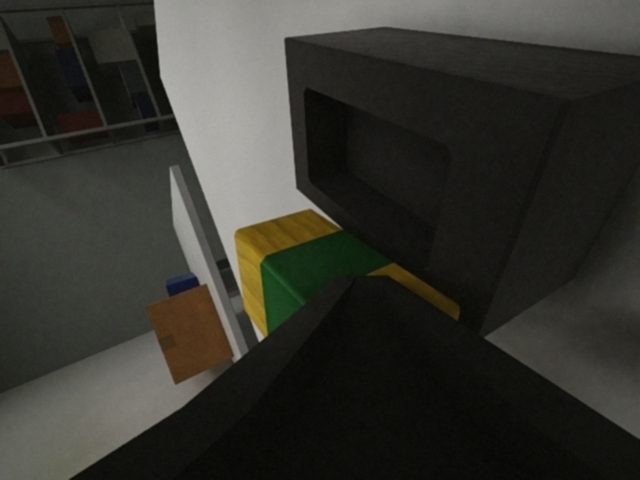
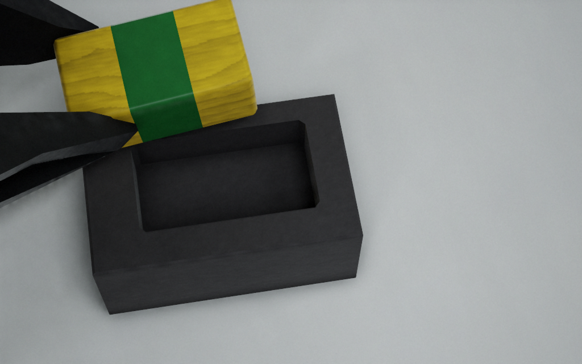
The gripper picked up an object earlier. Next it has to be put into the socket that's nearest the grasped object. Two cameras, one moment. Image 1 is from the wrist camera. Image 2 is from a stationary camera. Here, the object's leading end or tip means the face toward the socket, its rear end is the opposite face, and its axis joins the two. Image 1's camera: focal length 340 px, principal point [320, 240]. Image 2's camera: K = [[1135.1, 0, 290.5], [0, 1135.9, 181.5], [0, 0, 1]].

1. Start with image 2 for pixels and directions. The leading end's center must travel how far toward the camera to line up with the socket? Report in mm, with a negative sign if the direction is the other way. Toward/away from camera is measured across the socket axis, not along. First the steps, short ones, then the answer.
Image 2: leading end at [163, 94], socket at [224, 174]
Image 1: leading end at [367, 289], socket at [357, 170]
Let g be the gap along the axis, d the offset away from image 2's camera, and s the offset to the right in image 2
s ≈ -12.6 mm
In image 2 it looks 22.7 mm out along the axis: 0.43 g + 0.9 d + 0.04 s = 22.7
In image 1 it looks 5.0 mm out along the axis: 0.84 g + 0.27 d + 0.46 s = 5.0
Solving: g = 5.4 mm, d = 23.2 mm
=> 23.2

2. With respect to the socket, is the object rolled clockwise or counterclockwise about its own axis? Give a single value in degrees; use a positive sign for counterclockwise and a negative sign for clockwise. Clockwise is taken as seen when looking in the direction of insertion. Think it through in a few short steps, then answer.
Across its leading end, its midline runs from [78, 115] to [247, 73]
Matched to the socket, that would run from [77, 108] to [249, 80]
So it's rolled about 5° counterclockwise
=> 5

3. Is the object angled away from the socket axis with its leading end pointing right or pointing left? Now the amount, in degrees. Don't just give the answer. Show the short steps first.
Leading end at [163, 94]
20 mm back along its center line: [152, 62]
If it were straight, that would be at [156, 54]
The difference has a component of 4.6 px left
At about 4.05 px/mm, that's 4.6 / 4.05 = 1.1 mm
Its rear end leans asin(1.1 / 20) = 3° that way, so its leading end points right
=> 3° right

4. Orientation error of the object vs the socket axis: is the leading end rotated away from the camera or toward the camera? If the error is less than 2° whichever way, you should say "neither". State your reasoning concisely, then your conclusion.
If it were straight, the object would be seen about 30° from end-on
It's seen about 25° from end-on
Its rear end leans 30 - 25 = 5° toward the camera, so its leading end points away from the camera
=> Away

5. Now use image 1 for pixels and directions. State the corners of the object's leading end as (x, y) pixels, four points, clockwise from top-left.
[312, 205], [467, 302], [440, 400], [313, 282]

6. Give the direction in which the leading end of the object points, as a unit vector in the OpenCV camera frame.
[0.83, -0.28, 0.48]

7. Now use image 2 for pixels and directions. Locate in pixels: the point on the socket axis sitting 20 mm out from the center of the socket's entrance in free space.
[220, 139]

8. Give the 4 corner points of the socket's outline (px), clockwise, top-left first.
[129, 143], [304, 119], [320, 206], [139, 232]

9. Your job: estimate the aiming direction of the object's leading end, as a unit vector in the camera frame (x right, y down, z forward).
[0.03, 0.33, 0.94]

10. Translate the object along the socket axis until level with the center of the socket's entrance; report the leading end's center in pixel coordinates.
[165, 104]

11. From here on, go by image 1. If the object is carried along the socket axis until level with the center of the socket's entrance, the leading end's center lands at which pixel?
[386, 281]
